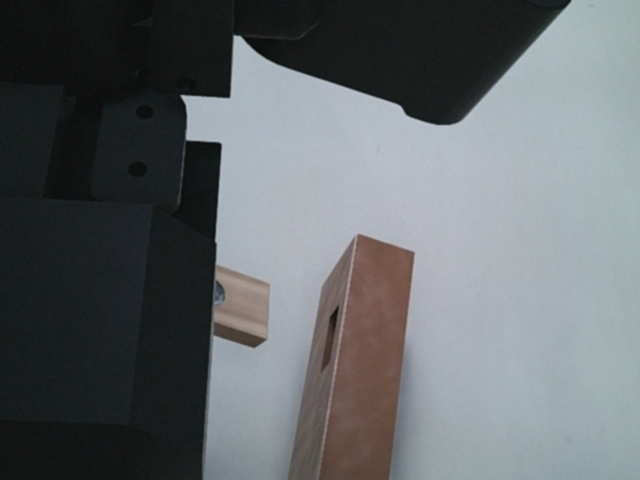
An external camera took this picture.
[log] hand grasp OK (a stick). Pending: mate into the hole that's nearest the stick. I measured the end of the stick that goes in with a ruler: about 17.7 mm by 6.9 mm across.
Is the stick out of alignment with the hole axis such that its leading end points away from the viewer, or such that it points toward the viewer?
Away
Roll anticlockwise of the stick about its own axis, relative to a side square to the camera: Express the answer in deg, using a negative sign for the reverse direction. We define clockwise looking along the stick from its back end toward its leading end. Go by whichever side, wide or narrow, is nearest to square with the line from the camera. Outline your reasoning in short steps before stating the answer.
Across its leading end, its midline runs from (261, 344) to (263, 287)
Square to the camera, that would run from (252, 346) to (272, 285)
So it's rolled about 32° anticlockwise
Final answer: +32
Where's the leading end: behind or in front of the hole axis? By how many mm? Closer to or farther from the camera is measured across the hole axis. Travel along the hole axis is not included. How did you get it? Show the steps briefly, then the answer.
Leading end at (262, 315), hole at (329, 338)
Gap along the axis ≈ 20.5 mm
Pushed straight in, it lands at (331, 337)
Its miss has a component of 1.5 px toward the viewer
Scale that way ≈ 0.76 px/mm
Offset = 1.5 / 0.76 = 2.0 mm
Final answer: 2.0 mm in front
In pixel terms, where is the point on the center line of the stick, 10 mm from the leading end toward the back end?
(231, 305)
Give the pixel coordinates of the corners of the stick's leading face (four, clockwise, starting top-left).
(257, 292), (270, 282), (268, 339), (254, 348)
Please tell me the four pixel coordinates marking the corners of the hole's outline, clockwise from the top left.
(339, 303), (329, 361), (320, 374), (329, 317)
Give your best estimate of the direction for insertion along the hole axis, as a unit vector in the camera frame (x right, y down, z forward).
[0.94, 0.31, 0.18]
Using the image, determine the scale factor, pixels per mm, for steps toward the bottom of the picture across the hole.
3.6
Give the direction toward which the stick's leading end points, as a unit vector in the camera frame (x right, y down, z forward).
[0.81, 0.32, 0.49]
